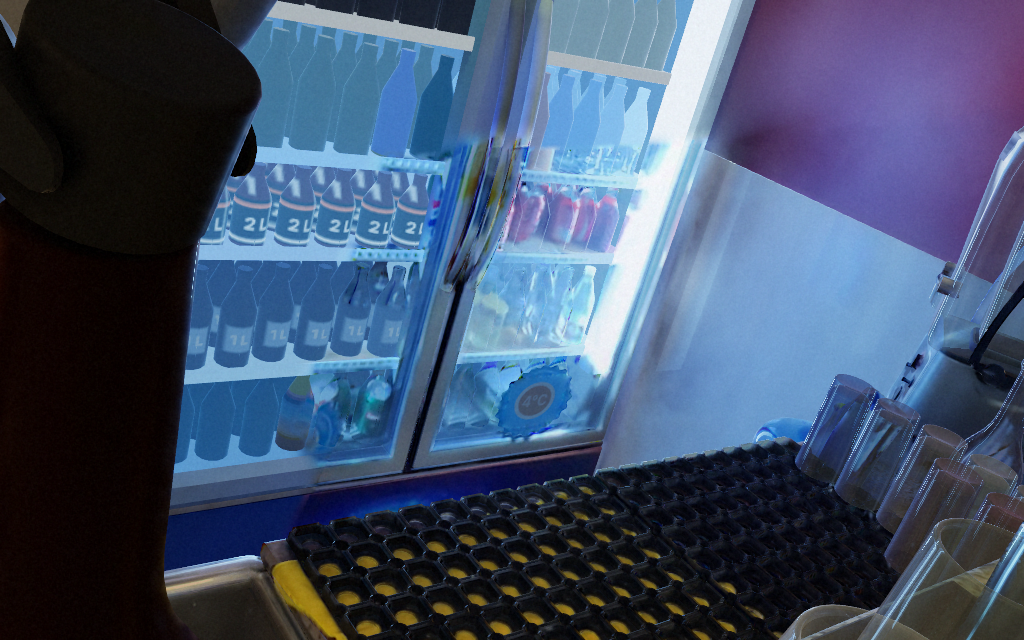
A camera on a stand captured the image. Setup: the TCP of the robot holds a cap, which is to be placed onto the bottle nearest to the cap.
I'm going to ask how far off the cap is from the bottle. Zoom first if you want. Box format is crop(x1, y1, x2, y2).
crop(0, 0, 410, 410)
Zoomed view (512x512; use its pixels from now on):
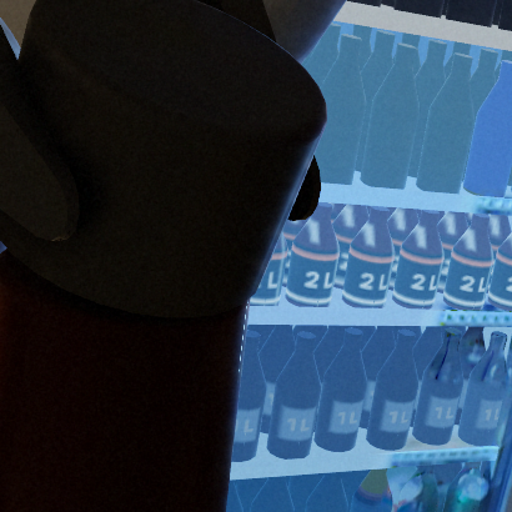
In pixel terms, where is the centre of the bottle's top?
[128, 271]
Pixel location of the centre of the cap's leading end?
[132, 231]
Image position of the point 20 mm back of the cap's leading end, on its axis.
[180, 86]
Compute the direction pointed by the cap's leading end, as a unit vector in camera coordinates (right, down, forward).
[-0.48, 0.72, 0.50]
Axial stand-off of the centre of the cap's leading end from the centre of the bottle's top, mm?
4.8 mm
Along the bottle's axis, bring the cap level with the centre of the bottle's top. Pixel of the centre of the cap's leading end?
[128, 269]
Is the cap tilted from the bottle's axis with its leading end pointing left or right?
Left
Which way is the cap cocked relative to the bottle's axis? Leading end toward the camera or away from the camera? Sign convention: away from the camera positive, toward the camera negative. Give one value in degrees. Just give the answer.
+15
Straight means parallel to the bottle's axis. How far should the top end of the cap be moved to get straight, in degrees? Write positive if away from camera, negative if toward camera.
+15°
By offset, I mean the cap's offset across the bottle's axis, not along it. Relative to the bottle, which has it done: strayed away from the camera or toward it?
away
